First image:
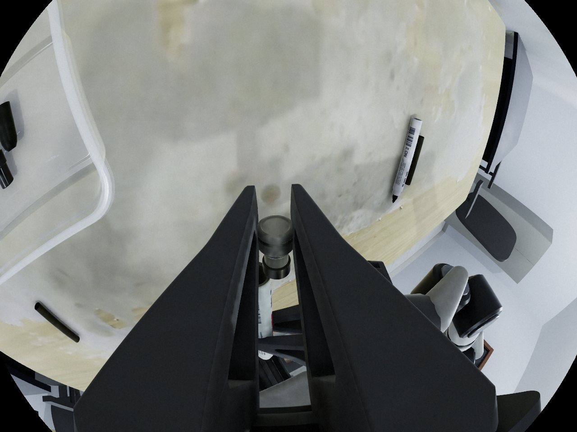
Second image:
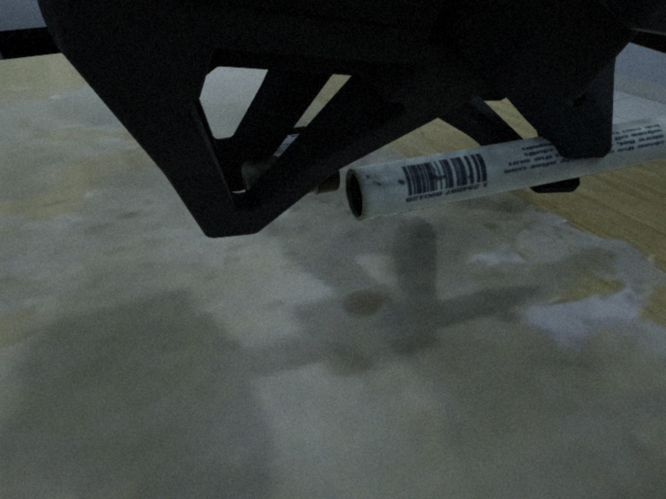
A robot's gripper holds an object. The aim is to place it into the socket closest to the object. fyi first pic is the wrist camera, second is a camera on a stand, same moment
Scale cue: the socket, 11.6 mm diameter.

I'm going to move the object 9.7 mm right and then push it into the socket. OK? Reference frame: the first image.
Not yet. That move goes the wrong way. Shift the object 9.7 mm left. Then push it straight in.
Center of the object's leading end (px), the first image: [276, 269]
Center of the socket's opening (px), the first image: [254, 273]
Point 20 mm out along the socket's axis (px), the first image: [250, 241]
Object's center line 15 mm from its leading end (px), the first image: [276, 244]
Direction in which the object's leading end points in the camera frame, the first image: [-0.02, 0.79, 0.61]
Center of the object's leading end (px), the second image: [333, 170]
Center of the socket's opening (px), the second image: [354, 195]
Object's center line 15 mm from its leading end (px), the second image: [281, 180]
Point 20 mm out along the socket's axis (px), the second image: [282, 208]
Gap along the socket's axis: 2.8 mm
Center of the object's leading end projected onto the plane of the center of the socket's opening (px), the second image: [342, 168]
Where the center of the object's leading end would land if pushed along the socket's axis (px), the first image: [276, 273]
